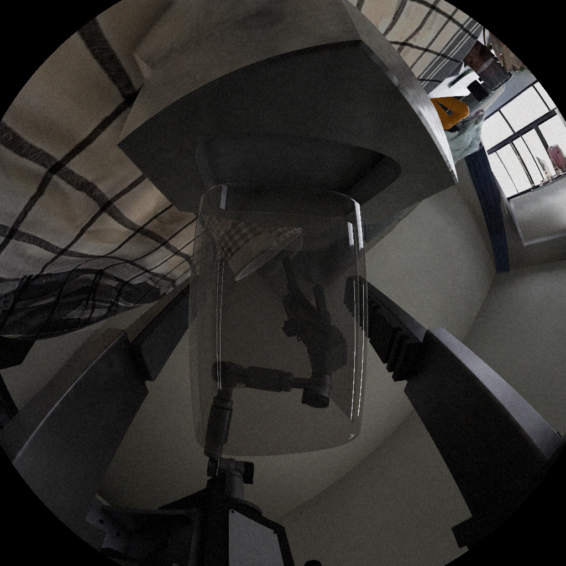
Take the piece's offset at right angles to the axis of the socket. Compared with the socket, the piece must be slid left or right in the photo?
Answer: Right
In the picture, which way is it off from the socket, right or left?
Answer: left
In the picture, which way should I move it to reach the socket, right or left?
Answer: right
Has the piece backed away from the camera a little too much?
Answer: Yes
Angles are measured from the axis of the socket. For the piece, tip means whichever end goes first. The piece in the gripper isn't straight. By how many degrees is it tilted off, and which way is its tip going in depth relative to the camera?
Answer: 4°, tip away from the camera
